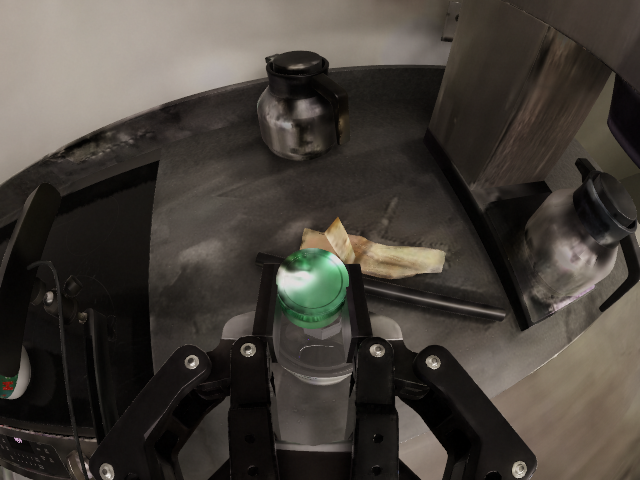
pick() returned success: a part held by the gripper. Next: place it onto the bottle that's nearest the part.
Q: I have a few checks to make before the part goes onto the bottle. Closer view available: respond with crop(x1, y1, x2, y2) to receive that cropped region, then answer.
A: crop(220, 220, 360, 360)
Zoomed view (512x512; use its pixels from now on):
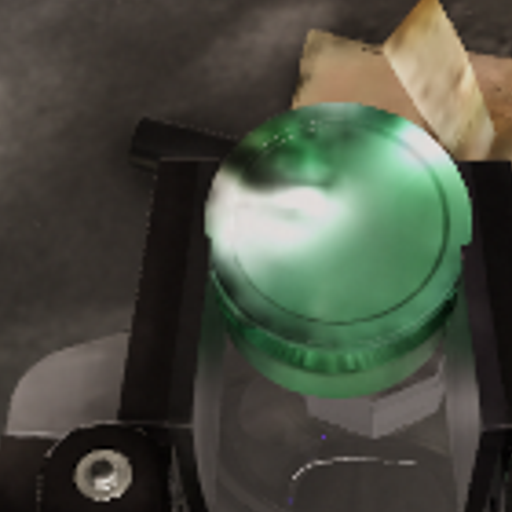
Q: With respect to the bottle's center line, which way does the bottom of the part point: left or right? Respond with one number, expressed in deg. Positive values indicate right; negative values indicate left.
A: -1
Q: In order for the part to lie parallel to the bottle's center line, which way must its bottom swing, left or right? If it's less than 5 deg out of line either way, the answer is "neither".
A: neither
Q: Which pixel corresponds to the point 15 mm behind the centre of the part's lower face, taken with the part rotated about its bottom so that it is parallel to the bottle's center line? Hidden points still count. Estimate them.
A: [332, 236]
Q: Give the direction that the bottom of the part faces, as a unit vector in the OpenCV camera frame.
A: [-0.03, 0.53, 0.85]
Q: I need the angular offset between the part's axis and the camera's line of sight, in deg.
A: 20 deg
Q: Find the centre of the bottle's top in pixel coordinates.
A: [371, 319]
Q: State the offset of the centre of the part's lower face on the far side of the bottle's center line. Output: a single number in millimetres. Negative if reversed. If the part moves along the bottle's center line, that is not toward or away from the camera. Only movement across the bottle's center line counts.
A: 3.1
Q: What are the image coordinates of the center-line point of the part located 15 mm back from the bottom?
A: [335, 235]
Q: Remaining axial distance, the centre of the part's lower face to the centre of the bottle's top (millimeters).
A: 6.6 mm
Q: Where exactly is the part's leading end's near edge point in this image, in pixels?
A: [338, 399]
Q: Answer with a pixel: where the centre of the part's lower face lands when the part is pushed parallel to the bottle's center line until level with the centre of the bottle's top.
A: [337, 298]
